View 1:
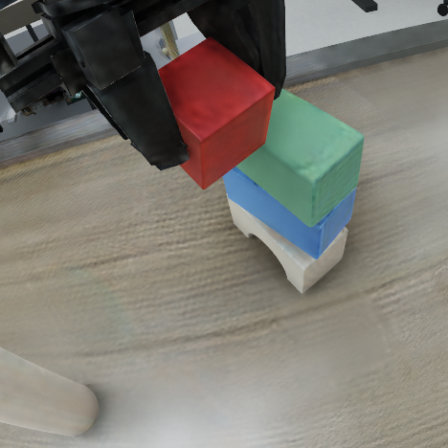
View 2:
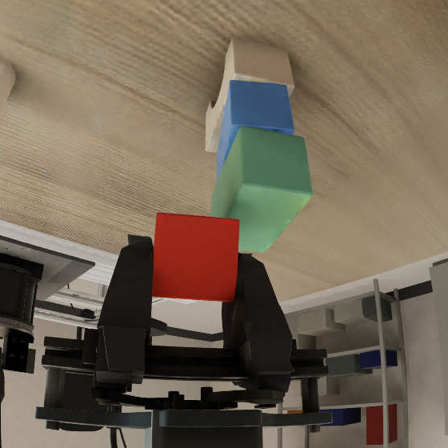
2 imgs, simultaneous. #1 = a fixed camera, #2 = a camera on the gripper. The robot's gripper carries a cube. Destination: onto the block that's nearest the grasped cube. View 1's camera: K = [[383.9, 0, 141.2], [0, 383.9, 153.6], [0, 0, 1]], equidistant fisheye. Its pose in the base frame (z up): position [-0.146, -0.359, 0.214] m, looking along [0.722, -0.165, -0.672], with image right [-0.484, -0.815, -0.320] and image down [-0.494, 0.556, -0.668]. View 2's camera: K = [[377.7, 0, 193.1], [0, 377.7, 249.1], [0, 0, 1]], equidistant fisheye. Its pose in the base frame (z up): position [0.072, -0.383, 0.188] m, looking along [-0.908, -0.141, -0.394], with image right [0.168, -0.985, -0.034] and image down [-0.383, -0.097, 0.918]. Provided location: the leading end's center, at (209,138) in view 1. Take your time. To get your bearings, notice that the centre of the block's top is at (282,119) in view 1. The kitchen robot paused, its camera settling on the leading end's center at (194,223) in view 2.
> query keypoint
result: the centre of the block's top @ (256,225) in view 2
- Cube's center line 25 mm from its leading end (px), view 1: (208,92)
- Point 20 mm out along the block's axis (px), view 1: (277,76)
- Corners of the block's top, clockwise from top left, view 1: (206,107), (257,72), (366,134), (313,183)
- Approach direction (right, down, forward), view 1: [0.32, 0.67, 0.67]
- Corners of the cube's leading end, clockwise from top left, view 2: (156,211), (239,218), (223,232), (155,226)
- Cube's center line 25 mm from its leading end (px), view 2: (189,287)
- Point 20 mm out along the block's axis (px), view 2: (257,269)
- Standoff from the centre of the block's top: 6 mm
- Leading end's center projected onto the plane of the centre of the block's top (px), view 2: (194,209)
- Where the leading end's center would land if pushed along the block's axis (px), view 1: (212,150)
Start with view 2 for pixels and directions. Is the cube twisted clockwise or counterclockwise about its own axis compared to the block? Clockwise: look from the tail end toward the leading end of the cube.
Counterclockwise
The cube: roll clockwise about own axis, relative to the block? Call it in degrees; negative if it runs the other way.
-2
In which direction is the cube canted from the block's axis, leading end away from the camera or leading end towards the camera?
Towards
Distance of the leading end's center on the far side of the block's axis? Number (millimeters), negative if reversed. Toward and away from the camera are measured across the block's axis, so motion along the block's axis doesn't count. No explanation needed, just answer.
-14
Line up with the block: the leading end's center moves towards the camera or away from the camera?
Away
